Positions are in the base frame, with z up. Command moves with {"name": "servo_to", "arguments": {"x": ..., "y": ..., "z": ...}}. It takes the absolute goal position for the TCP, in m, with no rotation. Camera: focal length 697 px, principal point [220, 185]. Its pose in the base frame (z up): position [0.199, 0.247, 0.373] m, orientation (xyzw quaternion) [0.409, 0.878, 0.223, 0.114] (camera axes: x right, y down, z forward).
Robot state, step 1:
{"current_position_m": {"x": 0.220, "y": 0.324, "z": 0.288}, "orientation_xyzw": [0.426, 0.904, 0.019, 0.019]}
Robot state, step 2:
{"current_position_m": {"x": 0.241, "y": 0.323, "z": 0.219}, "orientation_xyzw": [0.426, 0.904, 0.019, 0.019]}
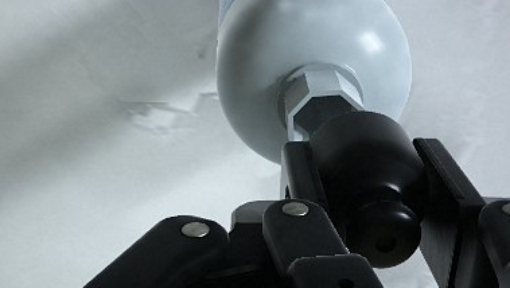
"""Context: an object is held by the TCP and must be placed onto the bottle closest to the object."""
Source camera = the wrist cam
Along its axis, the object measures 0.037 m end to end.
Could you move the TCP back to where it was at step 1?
{"name": "servo_to", "arguments": {"x": 0.220, "y": 0.324, "z": 0.288}}
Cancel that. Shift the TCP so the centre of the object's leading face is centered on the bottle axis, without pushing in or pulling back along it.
{"name": "servo_to", "arguments": {"x": 0.245, "y": 0.320, "z": 0.219}}
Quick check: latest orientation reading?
[0.426, 0.904, 0.019, 0.019]
